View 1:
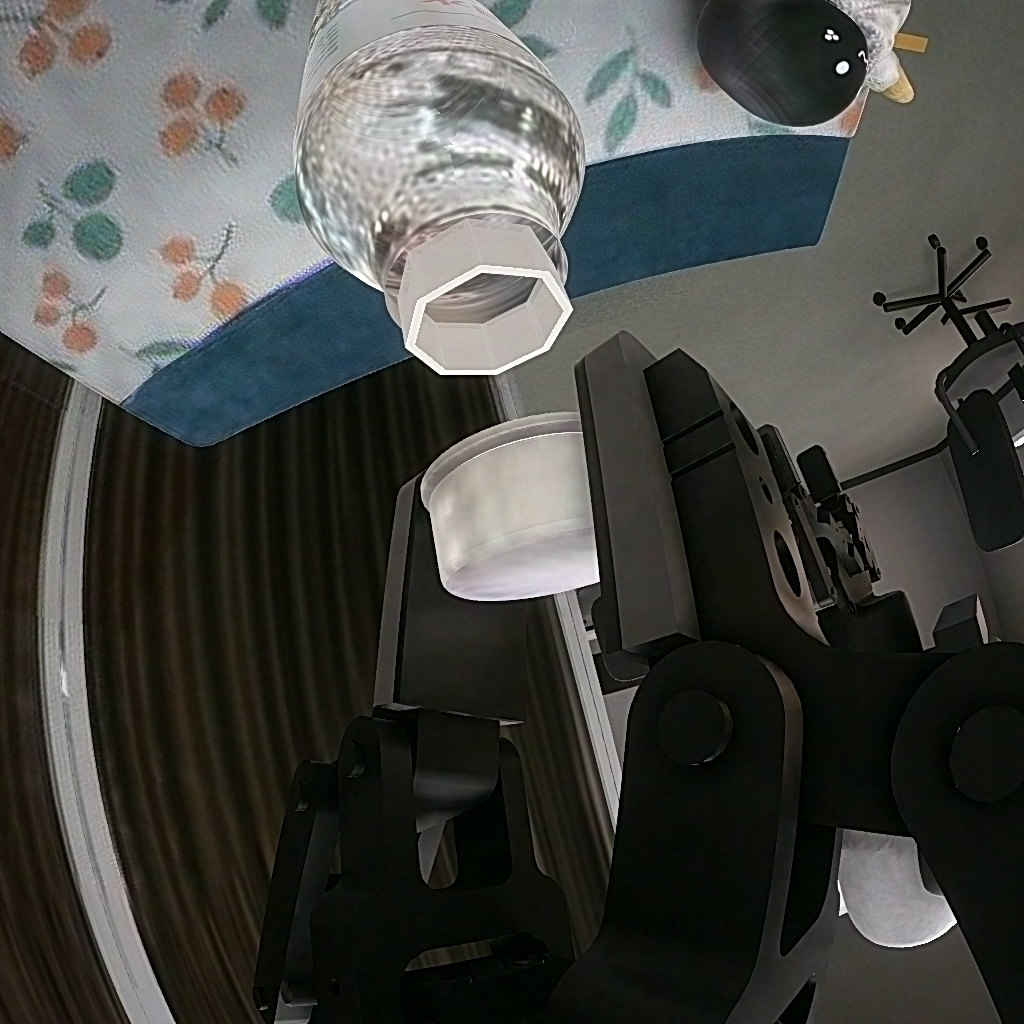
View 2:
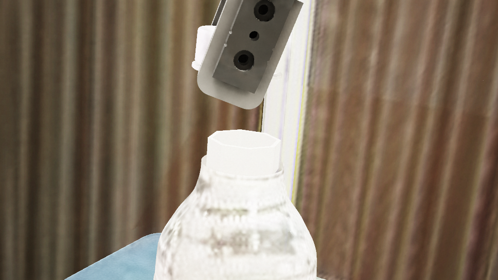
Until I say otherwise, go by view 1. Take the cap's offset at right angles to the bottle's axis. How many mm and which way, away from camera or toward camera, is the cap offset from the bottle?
5.2 mm away from the camera.
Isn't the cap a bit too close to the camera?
No
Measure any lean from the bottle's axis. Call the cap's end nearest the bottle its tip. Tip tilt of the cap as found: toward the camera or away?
As found, the tip is tilted 2° away from the camera.
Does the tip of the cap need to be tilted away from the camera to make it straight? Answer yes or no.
no
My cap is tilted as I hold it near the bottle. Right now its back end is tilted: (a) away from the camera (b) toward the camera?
b
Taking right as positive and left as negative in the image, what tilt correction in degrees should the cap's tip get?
-3°
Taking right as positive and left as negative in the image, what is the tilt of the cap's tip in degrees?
3°
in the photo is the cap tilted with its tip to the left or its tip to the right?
right
